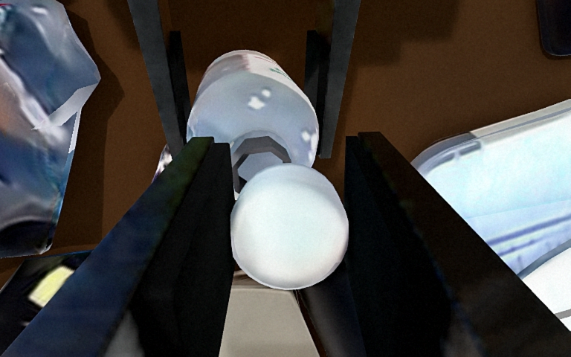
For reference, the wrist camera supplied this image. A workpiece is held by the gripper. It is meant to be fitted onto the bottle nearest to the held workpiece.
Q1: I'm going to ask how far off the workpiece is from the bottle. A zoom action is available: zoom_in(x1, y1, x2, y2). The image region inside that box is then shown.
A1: zoom_in(190, 70, 420, 300)
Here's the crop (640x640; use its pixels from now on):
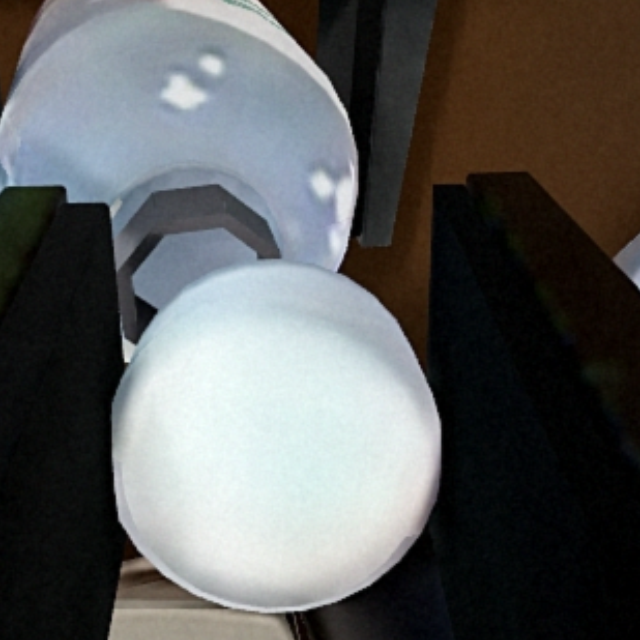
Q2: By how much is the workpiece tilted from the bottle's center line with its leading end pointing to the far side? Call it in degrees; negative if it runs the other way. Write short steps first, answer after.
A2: If it were straight, the workpiece would be seen about 30° from end-on
It's seen about 18° from end-on
Its tail end leans 30 - 18 = 12° to the near side, so its leading end points to the far side
Final answer: 12
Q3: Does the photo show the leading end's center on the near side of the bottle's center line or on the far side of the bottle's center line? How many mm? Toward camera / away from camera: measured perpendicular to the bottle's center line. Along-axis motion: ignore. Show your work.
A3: Leading end at [273, 404], bottle at [202, 296]
Gap along the axis ≈ 26.5 mm
Pushed straight on, it lands at [231, 270]
Its miss has a component of 17.9 px to the near side
Scale that way ≈ 9.54 px/mm
Offset = 17.9 / 9.54 = 1.9 mm
Final answer: 1.9 mm to the near side
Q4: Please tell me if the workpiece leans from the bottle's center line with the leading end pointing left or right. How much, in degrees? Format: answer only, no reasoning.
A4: 6° right
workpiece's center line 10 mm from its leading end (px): [273, 452]
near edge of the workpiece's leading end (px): [239, 262]
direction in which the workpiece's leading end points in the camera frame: [0.01, -0.23, 0.97]
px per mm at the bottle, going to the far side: 9.5
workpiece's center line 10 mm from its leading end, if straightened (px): [296, 477]
